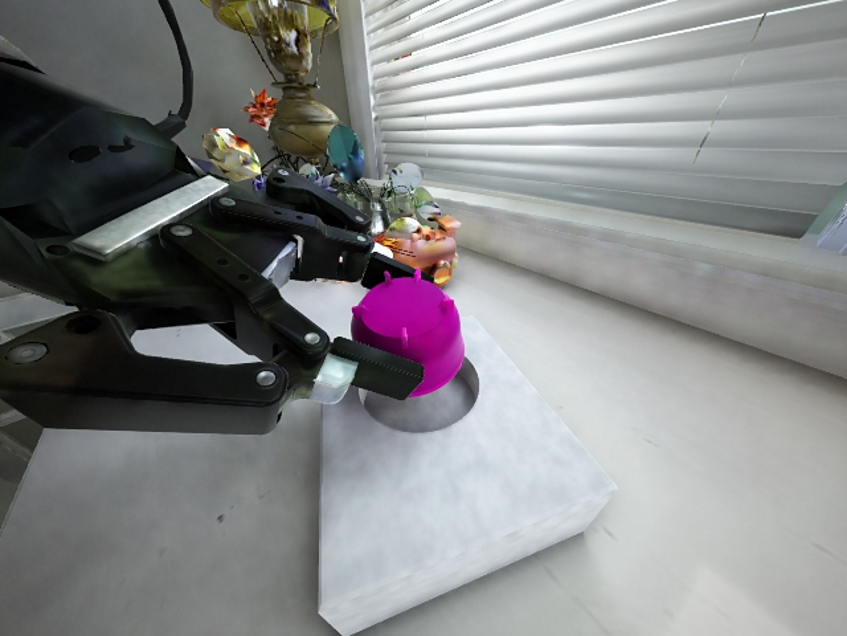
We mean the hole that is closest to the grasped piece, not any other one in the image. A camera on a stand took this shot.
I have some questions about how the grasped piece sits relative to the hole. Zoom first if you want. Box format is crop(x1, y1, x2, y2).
crop(280, 210, 560, 490)
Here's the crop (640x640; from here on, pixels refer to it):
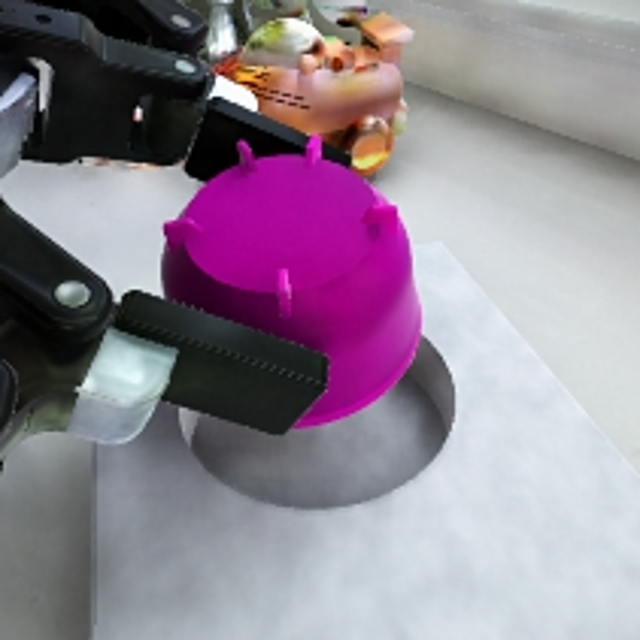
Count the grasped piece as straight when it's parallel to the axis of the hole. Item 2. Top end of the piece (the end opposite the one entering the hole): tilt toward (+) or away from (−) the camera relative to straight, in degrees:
12°
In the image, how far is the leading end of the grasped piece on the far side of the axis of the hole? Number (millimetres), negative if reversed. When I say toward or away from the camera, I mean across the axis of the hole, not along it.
10.5
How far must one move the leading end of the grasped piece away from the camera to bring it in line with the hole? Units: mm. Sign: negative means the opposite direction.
-10.5
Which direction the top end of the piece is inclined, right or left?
It is inclined to the left.
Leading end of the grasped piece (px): (293, 313)
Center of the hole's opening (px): (317, 386)
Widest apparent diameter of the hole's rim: 276 px
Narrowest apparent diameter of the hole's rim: 208 px
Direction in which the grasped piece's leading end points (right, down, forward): [0.03, 0.69, 0.72]
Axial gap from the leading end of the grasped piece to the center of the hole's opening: 13.6 mm
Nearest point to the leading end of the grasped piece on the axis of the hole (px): (316, 342)
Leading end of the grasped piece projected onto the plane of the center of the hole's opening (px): (296, 355)
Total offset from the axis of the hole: 11.6 mm
